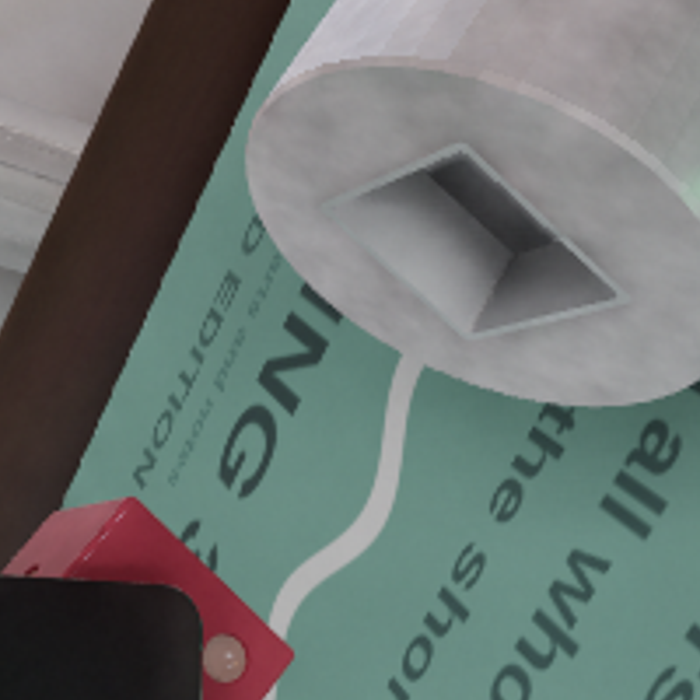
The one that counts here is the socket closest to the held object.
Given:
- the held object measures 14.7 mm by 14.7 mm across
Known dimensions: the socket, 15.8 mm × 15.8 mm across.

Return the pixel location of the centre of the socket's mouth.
(465, 250)
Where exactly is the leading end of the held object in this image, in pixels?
(168, 575)
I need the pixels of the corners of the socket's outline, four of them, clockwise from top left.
(327, 209), (462, 149), (621, 297), (467, 335)
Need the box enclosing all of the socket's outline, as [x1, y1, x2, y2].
[327, 149, 621, 335]
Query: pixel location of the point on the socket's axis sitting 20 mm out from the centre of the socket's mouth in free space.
(337, 458)
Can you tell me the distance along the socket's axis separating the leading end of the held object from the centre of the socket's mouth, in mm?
34.1
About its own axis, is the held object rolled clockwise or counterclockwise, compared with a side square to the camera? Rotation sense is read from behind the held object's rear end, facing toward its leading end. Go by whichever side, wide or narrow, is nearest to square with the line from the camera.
clockwise
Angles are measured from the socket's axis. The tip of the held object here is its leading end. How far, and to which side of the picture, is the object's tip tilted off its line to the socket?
6° to the right
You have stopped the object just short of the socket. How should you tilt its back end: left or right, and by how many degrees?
Right, 6°
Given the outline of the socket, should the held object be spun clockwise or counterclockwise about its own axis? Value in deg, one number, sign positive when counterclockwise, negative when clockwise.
-3
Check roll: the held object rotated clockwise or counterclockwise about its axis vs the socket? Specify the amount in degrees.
3° counterclockwise
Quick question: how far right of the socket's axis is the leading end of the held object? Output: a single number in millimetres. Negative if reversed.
-5.3
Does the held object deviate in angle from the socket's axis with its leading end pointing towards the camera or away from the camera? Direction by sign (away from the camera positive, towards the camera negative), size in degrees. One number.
1
